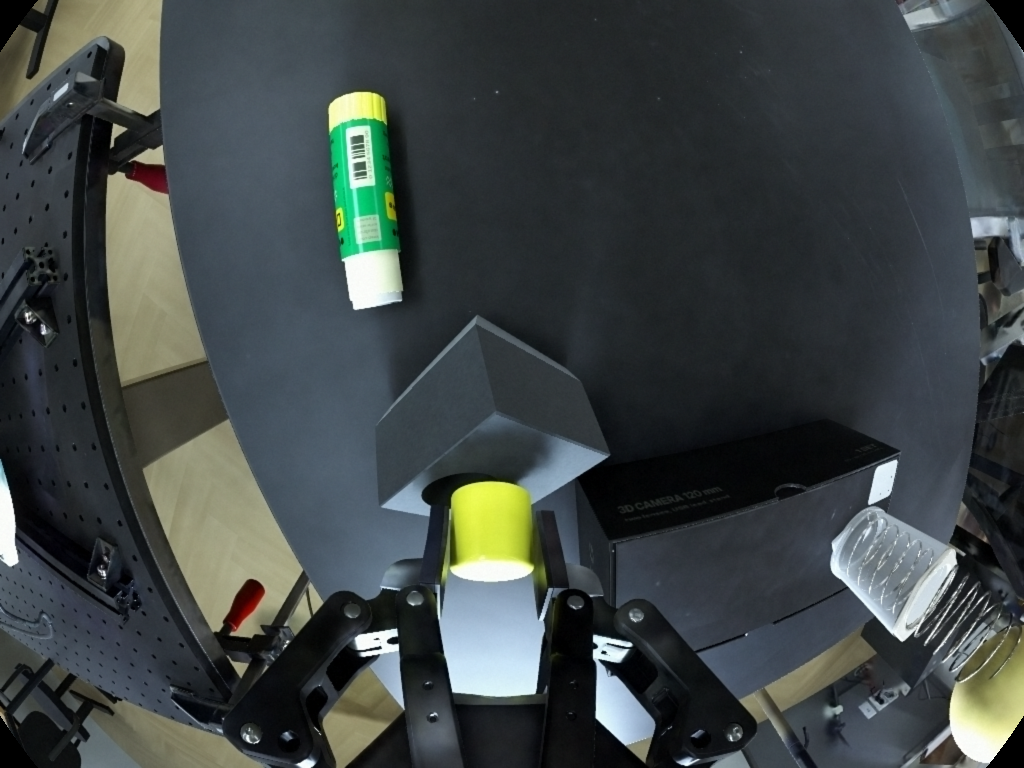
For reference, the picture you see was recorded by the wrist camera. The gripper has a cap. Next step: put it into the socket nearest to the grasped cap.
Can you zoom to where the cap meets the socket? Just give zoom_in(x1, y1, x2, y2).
zoom_in(390, 420, 590, 620)
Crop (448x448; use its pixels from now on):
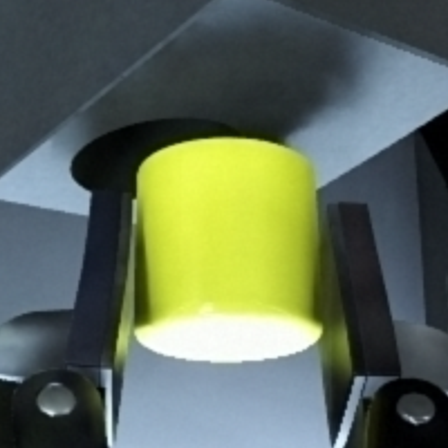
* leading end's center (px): (226, 177)
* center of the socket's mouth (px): (159, 161)
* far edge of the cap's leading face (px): (230, 211)
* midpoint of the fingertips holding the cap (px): (227, 239)
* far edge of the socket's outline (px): (168, 195)
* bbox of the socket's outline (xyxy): [70, 117, 246, 198]
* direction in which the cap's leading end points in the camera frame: [-0.03, -0.76, 0.65]
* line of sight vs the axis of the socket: 64°
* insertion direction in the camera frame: [-0.21, -0.75, 0.62]
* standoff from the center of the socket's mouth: 7.0 mm
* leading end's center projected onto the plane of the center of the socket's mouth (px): (218, 142)
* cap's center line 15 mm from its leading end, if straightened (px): (243, 256)

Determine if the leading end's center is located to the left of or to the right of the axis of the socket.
right

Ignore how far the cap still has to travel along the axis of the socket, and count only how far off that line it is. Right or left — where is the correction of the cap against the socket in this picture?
Left

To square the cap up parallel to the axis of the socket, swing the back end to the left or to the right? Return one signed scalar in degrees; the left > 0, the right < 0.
-10

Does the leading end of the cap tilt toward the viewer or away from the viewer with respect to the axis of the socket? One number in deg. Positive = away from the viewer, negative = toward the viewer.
1

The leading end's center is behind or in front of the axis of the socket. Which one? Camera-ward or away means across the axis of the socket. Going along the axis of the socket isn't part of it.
in front

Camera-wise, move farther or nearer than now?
Farther
